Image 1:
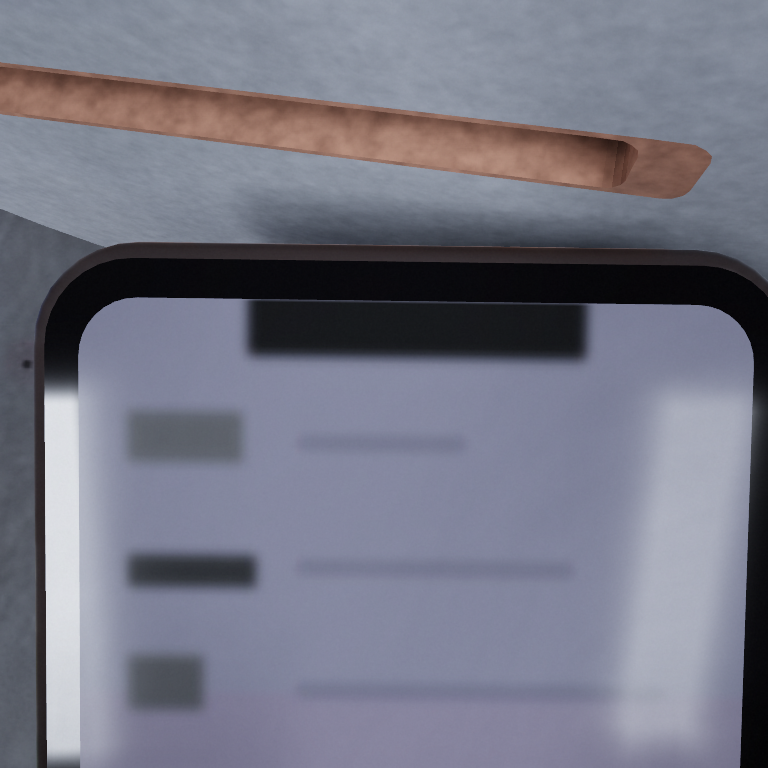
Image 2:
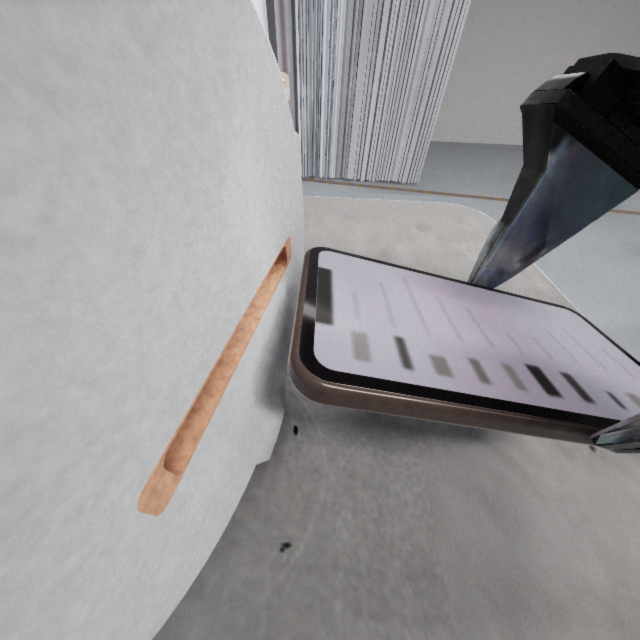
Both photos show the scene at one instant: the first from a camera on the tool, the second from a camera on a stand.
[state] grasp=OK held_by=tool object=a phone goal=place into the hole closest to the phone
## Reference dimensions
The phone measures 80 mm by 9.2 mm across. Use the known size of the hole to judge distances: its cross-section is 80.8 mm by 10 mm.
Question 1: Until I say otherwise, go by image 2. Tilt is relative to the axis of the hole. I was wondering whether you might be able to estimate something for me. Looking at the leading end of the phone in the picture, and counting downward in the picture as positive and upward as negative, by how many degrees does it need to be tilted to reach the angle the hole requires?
+2°

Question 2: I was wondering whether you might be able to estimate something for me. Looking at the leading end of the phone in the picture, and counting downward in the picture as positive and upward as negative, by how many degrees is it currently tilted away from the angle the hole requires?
-2°

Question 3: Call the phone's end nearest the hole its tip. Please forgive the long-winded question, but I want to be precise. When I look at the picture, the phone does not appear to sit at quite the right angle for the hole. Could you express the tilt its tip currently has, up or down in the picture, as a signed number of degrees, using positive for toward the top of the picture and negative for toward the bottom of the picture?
+2°

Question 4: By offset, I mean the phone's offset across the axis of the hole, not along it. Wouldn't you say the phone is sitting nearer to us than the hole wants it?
No

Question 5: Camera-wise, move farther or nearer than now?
Nearer

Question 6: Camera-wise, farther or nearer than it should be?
Farther

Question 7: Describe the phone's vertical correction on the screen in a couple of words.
Move it down

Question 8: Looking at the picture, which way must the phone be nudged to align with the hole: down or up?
Down

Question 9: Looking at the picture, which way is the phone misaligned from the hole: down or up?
Up

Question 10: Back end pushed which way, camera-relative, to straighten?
Toward the camera.
